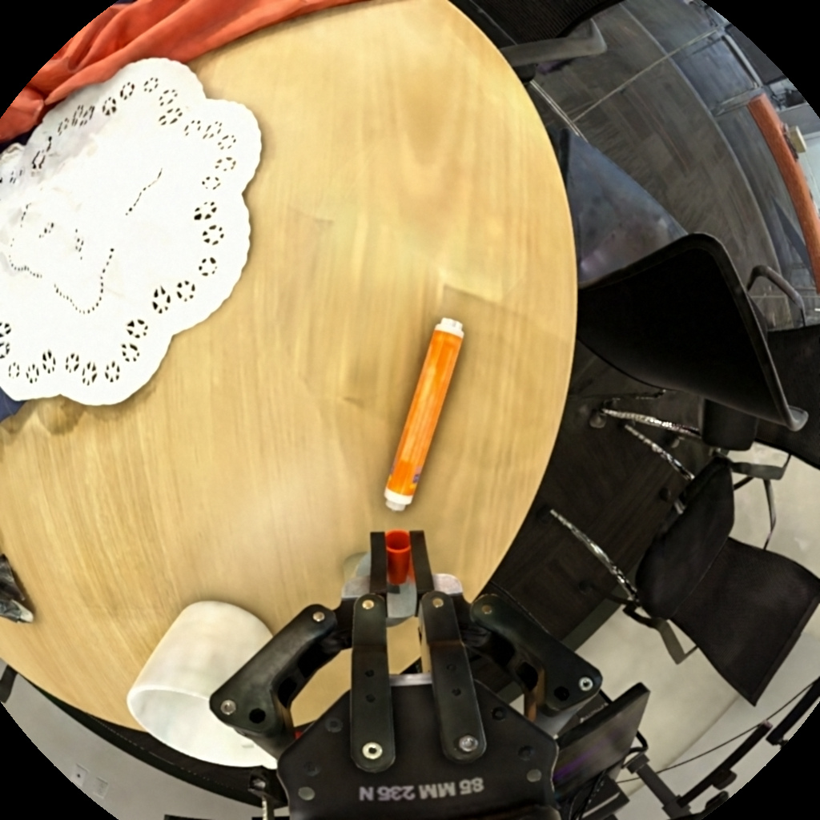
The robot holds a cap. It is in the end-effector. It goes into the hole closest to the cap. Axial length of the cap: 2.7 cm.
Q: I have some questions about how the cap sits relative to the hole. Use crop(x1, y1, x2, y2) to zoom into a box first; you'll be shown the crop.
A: crop(360, 510, 460, 610)
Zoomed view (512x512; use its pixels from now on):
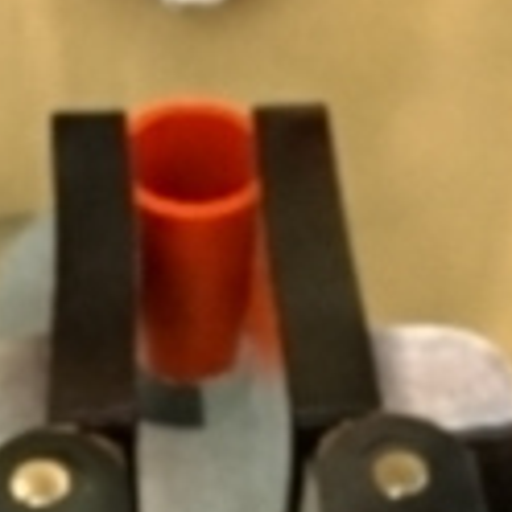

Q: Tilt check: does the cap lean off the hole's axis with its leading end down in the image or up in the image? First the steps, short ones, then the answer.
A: Leading end at (190, 344)
20 mm back along its center line: (192, 211)
If it were straight, that would be at (255, 273)
The difference has a component of 61.9 px up in the image
At about 9.78 px/mm, that's 61.9 / 9.78 = 6.3 mm
Its tail end leans asin(6.3 / 20) = 18° that way, so its leading end points down in the image
So: Down

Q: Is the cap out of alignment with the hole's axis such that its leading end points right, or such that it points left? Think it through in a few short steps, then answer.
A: Leading end at (190, 344)
20 mm back along its center line: (192, 211)
If it were straight, that would be at (255, 273)
The difference has a component of 58.2 px left
At about 10.65 px/mm, that's 58.2 / 10.65 = 5.5 mm
Its tail end leans asin(5.5 / 20) = 16° that way, so its leading end points right
So: Right
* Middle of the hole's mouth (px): (180, 358)
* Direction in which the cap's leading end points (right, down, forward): [-0.03, 0.92, 0.40]
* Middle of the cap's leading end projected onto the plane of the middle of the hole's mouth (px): (180, 354)
